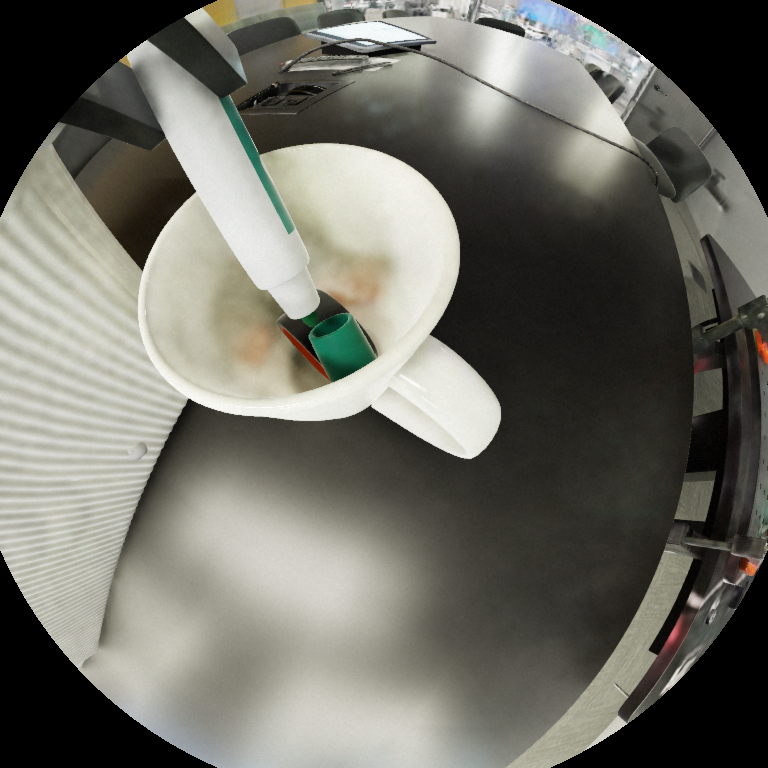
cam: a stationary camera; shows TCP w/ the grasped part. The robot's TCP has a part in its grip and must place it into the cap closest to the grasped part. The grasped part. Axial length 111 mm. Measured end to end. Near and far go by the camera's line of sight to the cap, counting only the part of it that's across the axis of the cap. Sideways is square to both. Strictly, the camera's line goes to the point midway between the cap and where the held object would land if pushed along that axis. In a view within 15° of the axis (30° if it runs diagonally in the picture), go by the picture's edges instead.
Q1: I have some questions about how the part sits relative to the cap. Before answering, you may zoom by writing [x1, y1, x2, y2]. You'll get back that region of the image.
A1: [250, 200, 430, 380]
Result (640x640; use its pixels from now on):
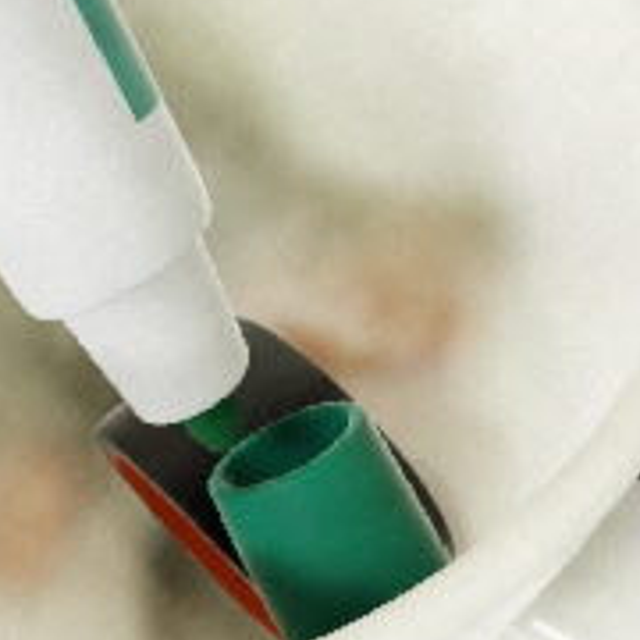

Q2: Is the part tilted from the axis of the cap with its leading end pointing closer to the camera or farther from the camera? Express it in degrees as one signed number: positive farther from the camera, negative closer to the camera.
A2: +12

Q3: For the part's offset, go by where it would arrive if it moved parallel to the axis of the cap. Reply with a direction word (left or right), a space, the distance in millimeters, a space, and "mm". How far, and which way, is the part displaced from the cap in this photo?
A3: left 4.5 mm

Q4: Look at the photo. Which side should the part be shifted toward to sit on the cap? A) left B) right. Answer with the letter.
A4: B

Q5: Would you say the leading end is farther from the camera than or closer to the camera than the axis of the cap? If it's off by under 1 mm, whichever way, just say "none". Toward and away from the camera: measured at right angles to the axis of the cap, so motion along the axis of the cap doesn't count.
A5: Closer
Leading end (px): (229, 442)
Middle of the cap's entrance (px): (285, 445)
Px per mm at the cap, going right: 10.6
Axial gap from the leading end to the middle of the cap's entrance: 3.6 mm
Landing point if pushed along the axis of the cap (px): (246, 475)
